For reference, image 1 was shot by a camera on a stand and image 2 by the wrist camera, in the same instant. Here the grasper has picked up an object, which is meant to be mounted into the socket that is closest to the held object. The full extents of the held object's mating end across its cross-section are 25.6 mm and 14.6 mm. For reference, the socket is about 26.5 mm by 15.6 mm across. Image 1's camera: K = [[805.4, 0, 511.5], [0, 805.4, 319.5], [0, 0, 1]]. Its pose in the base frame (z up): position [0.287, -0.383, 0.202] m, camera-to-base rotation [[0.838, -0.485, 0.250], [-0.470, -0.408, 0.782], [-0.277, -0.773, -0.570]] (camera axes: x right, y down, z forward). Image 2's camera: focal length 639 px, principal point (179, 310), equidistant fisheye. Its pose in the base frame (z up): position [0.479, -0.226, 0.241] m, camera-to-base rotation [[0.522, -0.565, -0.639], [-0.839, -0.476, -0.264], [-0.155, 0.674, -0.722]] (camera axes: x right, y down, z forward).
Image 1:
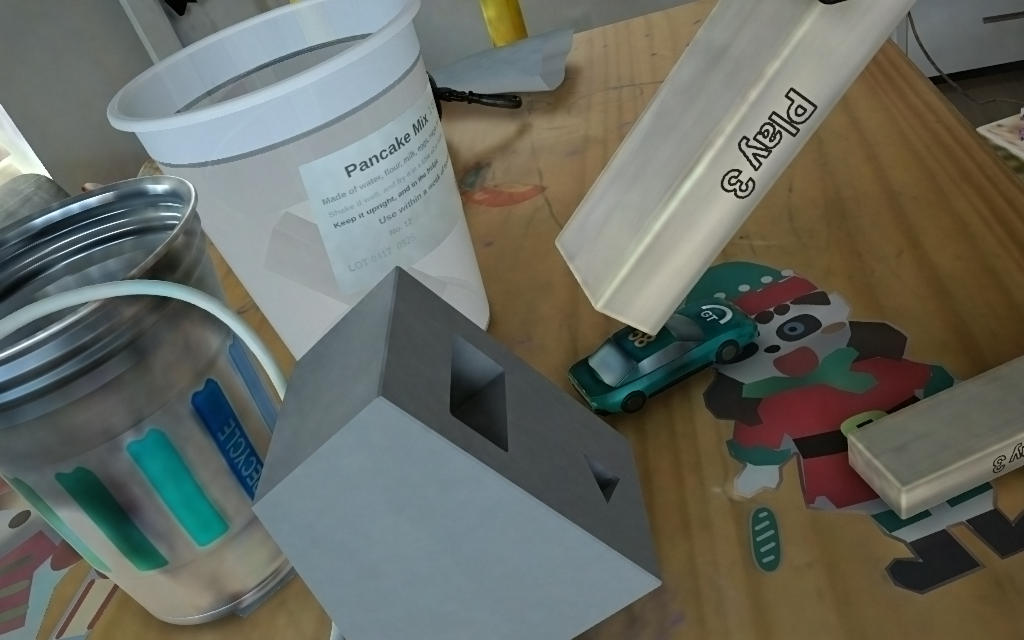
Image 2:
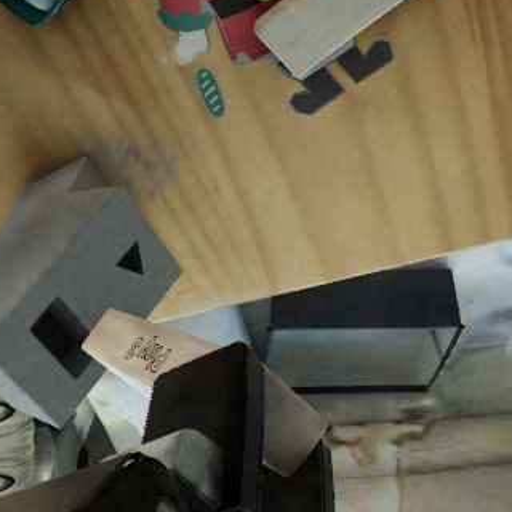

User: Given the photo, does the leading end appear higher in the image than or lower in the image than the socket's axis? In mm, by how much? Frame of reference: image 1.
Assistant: 0.2 mm higher
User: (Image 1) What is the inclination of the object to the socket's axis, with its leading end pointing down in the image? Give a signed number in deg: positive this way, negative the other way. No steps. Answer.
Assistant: +14
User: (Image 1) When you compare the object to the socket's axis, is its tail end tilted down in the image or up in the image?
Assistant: up
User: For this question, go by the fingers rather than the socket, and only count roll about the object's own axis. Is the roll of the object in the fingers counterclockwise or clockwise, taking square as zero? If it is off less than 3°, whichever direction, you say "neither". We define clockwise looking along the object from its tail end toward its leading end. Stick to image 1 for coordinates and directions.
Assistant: counterclockwise
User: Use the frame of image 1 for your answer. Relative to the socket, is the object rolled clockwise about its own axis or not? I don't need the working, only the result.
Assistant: no
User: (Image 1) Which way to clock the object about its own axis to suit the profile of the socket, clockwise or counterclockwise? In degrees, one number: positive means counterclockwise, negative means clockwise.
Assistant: -8
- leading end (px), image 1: (601, 288)
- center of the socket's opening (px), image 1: (479, 389)
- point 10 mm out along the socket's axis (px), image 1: (513, 361)
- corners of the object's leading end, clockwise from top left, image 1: (552, 241), (607, 269), (655, 338), (593, 310)
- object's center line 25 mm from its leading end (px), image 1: (681, 178)
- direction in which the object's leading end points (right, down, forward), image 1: [-0.53, 0.77, 0.36]
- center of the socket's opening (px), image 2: (67, 338)
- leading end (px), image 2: (125, 351)
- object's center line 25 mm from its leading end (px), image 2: (162, 369)
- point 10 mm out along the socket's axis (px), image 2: (82, 342)
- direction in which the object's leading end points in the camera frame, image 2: [-0.46, -0.13, 0.88]
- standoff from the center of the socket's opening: 33.8 mm
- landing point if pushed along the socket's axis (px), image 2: (66, 338)
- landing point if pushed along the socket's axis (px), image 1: (478, 388)
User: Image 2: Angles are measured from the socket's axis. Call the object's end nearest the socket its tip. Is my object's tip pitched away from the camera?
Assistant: Yes.
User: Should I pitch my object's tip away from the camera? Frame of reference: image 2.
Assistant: No.
